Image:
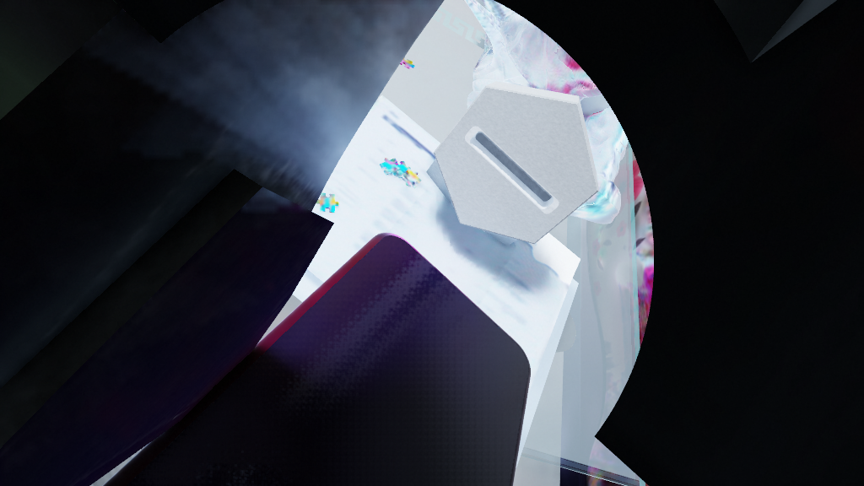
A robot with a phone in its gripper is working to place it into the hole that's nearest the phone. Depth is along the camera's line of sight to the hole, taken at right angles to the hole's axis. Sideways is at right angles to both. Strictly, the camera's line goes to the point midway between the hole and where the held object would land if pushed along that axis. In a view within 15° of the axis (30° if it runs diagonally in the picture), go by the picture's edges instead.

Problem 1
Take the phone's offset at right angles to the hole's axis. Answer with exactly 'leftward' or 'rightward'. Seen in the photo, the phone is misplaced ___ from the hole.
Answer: rightward
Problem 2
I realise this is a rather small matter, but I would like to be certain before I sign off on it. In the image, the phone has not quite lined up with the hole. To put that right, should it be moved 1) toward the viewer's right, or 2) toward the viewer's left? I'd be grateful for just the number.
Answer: 2
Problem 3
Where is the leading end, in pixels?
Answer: (457, 296)
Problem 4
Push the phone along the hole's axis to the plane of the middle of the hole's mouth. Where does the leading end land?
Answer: (519, 169)
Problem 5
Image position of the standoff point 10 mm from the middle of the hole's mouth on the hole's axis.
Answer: (509, 174)
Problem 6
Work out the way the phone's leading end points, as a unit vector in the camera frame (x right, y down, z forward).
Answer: [0.34, -0.44, 0.83]
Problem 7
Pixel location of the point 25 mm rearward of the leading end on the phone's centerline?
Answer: (437, 335)
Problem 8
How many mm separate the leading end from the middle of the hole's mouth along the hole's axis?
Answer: Can't tell exactly at this size: probably 160 to 194 mm. A closer look would settle it.
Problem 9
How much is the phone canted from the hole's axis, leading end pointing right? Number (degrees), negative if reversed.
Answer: 0.4
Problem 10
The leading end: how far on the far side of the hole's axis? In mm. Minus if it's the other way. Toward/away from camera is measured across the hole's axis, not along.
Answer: -4
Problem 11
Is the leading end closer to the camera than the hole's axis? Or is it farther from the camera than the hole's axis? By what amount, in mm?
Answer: 4 mm closer
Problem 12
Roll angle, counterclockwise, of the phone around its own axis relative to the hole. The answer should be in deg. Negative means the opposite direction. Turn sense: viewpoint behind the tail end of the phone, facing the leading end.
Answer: -1.2
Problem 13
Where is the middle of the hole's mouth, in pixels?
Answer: (511, 170)
